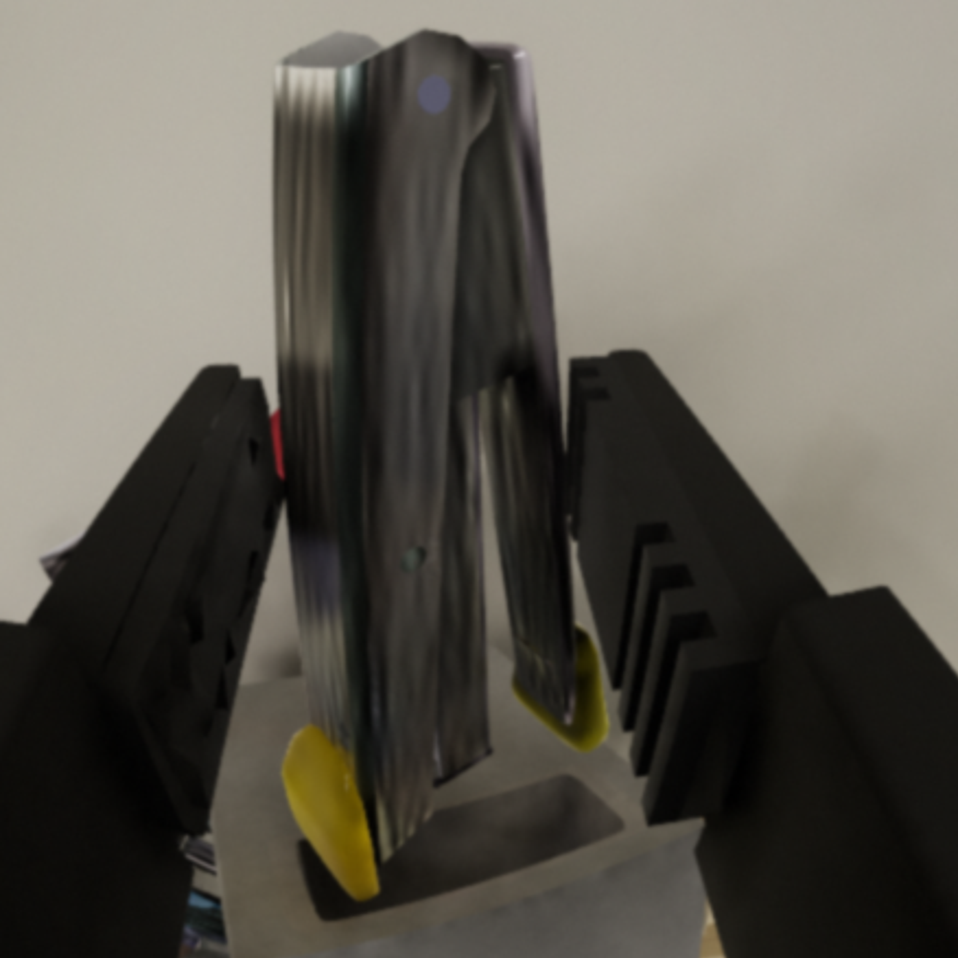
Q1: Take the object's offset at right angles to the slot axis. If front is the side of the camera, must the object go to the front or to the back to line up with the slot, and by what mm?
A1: To the front, 2.5 mm.
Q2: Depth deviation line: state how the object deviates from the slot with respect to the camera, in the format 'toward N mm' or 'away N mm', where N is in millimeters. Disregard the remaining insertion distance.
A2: away 2.5 mm
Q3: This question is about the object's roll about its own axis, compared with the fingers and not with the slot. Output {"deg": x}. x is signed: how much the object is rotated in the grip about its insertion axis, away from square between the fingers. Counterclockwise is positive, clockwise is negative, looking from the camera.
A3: {"deg": 33}
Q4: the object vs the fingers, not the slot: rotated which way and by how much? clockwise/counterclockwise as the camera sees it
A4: counterclockwise, 33°
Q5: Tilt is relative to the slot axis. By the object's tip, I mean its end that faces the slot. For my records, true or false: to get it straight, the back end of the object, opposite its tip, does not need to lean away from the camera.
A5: False
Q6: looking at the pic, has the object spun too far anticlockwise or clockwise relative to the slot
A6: anticlockwise
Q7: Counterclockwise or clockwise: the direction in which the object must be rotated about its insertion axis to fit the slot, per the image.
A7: clockwise
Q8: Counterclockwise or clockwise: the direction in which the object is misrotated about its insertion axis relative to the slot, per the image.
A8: counterclockwise
